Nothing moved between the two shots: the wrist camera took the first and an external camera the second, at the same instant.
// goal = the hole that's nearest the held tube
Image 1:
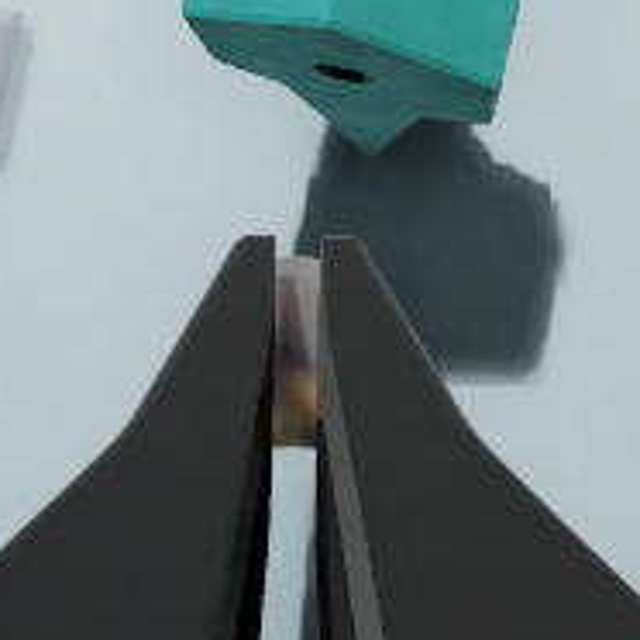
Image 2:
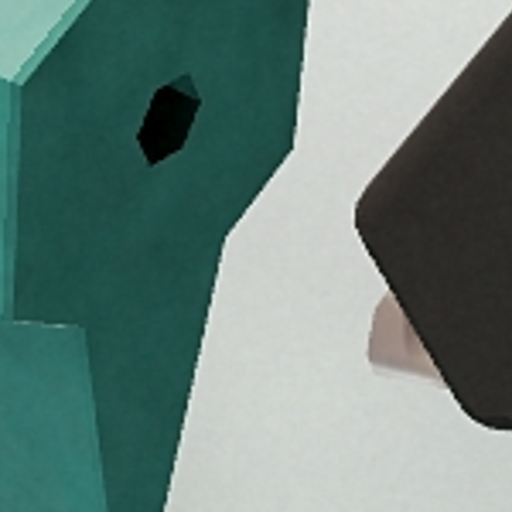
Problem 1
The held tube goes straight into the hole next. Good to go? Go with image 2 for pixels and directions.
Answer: Not yet. Swing the held tube's rear end 15° toward the bottom of the picture and 8° nearer to the camera, pivoting on its leading end. Move the held tube 5.6 mm toward the top of the picture and 3.9 mm nearer to the camera. Then slide it straight in.
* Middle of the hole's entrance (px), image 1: x=343, y=74
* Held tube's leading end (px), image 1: x=298, y=261
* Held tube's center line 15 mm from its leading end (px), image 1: x=292, y=428
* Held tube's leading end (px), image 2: x=382, y=331
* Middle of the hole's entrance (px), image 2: x=169, y=119
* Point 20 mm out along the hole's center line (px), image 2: x=455, y=254
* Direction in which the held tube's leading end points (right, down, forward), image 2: [-0.90, -0.17, 0.41]
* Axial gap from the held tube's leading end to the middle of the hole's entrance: 16.3 mm
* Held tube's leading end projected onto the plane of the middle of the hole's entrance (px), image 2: x=158, y=220
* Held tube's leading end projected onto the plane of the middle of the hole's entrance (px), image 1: x=345, y=90
